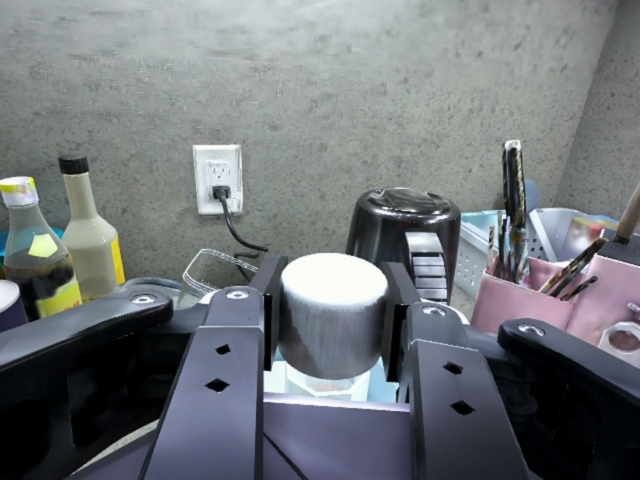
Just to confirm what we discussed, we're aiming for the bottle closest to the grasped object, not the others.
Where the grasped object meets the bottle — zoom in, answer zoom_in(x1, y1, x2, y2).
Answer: zoom_in(240, 220, 460, 440)
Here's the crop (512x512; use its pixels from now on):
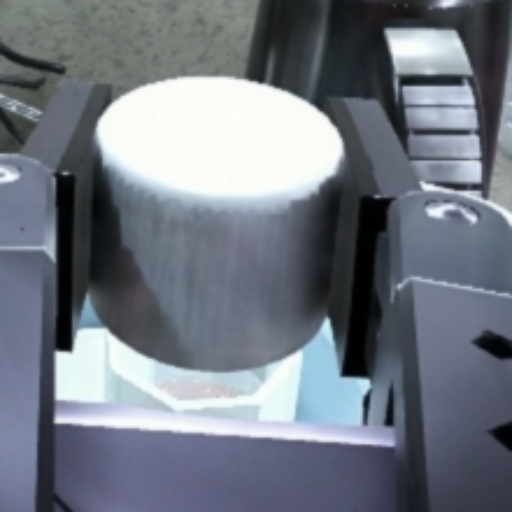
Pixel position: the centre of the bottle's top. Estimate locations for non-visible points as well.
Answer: [202, 333]
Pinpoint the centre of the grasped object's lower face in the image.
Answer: [208, 285]
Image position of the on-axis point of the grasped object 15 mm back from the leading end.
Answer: [216, 191]
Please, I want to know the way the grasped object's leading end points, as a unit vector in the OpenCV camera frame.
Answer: [-0.06, 0.91, 0.42]
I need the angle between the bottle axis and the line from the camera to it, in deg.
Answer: 48
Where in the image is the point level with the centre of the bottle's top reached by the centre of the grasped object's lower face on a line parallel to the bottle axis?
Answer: [205, 320]
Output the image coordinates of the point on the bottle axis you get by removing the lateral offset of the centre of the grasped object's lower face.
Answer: [205, 298]
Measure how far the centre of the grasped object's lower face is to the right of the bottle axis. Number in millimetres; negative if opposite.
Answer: 0.3
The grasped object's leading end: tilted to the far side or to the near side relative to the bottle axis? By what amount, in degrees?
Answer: 0 deg
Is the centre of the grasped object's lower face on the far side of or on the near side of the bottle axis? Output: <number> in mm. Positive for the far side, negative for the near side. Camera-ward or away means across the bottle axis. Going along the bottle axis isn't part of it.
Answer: 2.6
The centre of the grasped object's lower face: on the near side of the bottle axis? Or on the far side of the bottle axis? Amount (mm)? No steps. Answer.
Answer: 2.6 mm to the far side
